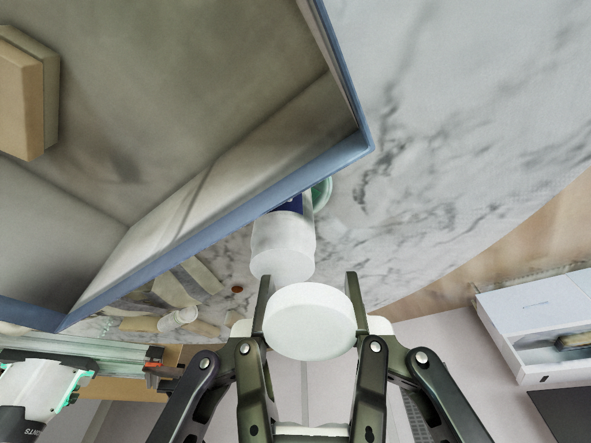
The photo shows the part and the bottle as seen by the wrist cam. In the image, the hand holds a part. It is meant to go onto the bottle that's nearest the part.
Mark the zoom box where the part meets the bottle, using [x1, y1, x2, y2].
[200, 220, 400, 420]
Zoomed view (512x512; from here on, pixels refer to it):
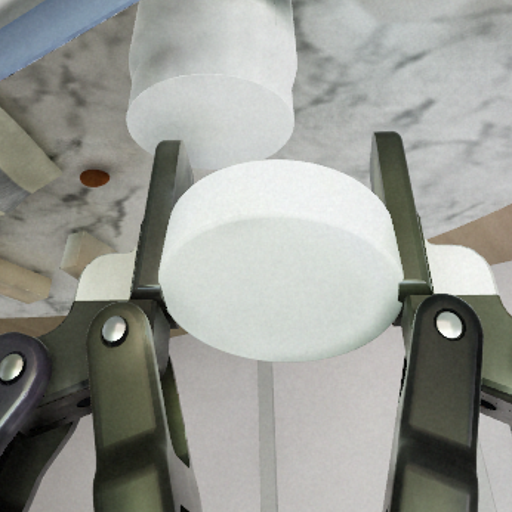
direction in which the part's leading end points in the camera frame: [0.06, -0.50, 0.86]
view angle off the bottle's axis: 56°
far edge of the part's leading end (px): [275, 307]

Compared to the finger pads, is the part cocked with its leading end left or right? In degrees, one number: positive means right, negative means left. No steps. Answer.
0
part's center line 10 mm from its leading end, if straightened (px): [282, 288]

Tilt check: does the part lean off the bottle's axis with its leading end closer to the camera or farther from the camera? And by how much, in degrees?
farther, 14°

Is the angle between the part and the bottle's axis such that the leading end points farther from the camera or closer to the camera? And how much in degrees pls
farther, 14°
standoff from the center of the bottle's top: 31 mm
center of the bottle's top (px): [210, 126]

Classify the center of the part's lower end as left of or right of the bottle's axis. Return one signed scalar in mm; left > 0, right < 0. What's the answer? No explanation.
-16

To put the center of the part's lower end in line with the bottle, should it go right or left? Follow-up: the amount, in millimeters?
left, 16 mm
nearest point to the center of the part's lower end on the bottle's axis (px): [205, 242]

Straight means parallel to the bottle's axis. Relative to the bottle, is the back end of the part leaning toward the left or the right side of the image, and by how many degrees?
Toward the left side, 4 degrees

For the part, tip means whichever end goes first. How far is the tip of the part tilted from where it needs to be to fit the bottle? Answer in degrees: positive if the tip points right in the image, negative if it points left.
+4°
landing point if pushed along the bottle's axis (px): [273, 124]
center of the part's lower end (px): [280, 240]
